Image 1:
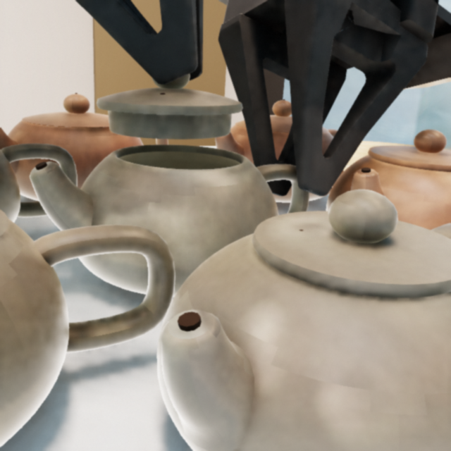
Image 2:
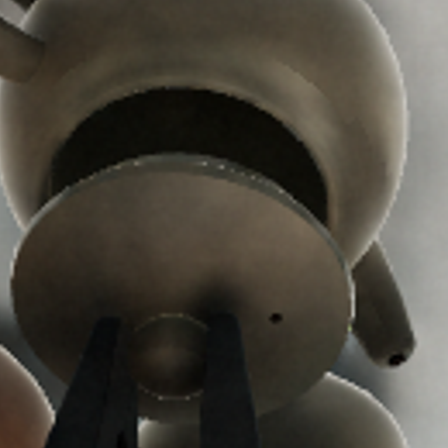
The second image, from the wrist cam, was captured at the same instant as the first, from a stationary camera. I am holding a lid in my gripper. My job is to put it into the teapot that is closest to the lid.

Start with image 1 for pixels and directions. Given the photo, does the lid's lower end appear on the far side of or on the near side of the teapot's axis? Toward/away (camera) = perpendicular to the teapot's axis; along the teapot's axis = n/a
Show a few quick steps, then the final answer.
Image 1: leading end at (170, 131), teapot at (180, 156)
Image 2: leading end at (185, 268), teapot at (186, 213)
Let g be the gap along the axis, d the offset away from image 1's camera, and s the offset to the right in image 1
s ≈ -3.9 mm
In image 1 it looks 9.0 mm out along the axis: 0.98 g + 0.18 d = 9.0
In image 2 it looks 1.1 mm across the axis (right is positive): -0.86 d - 0.5 s = 1.1
Solving: g = 9.0 mm, d = 1.0 mm
So: Far side
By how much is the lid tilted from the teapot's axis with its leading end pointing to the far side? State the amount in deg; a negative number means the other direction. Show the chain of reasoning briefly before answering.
If it were straight, the lid would be seen about 82° from end-on
It's seen about 83° from end-on
Its tail end leans 83 - 82 = 1° to the far side, so its leading end points to the near side
So: -1
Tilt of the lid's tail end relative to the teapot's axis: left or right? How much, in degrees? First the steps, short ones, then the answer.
Leading end at (170, 131)
10 mm back along its center line: (170, 102)
If it were straight, that would be at (171, 102)
The difference has a component of 0.7 px left
At about 2.82 px/mm, that's 0.7 / 2.82 = 0.2 mm
Its tail end leans asin(0.2 / 10) = 1° that way, so its leading end points right
So: 1 degree left
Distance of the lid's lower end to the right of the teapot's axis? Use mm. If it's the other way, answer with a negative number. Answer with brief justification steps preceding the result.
Leading end at (170, 131), teapot at (180, 156)
Gap along the axis ≈ 8.9 mm
Pushed straight in, it lands at (170, 155)
Its miss has a component of 10.7 px left
Scale that way ≈ 2.74 px/mm
Offset = 10.7 / 2.74 = 3.9 mm
So: -3.9
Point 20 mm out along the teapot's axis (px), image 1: (182, 100)
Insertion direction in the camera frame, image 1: [-0.06, 0.95, 0.31]
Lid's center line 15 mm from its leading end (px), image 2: (176, 335)
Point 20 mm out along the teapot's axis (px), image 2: (174, 294)
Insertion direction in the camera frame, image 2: [0.04, -0.66, 0.75]
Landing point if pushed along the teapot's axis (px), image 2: (190, 233)
